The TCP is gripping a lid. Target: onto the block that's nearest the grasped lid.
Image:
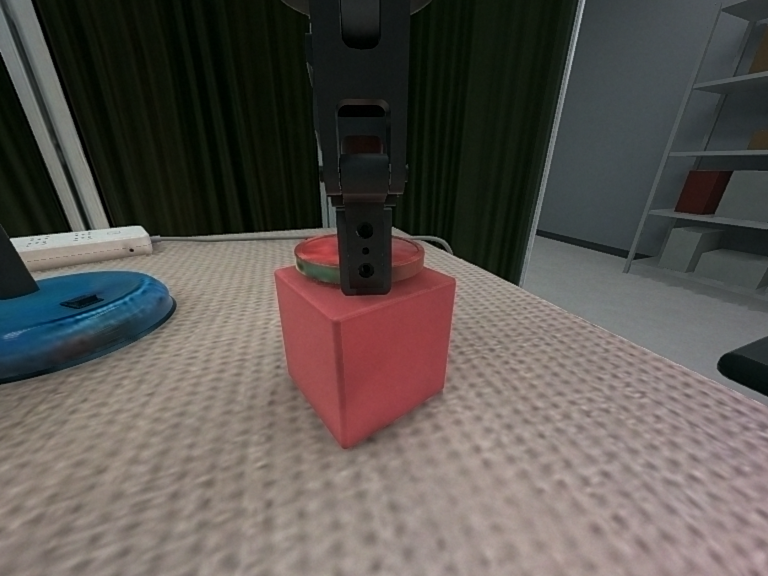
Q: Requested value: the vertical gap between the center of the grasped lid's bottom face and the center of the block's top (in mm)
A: 2.3 mm

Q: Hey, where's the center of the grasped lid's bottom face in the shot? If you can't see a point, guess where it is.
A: (360, 261)

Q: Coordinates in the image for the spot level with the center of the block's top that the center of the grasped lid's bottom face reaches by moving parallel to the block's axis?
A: (360, 265)

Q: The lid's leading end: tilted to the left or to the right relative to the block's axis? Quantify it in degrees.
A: Left, 1°

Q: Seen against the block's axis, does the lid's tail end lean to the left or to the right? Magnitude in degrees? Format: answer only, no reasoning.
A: Right, 1°

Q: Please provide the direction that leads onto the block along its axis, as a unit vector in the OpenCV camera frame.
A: [-0.01, 0.92, 0.39]

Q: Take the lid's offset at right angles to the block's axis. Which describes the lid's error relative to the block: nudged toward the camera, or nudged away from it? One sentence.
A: It's nudged away from the camera.

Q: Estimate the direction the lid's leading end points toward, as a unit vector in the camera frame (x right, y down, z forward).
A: [-0.03, 0.92, 0.39]

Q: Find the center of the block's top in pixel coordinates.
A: (362, 272)

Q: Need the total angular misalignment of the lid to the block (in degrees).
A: 1°
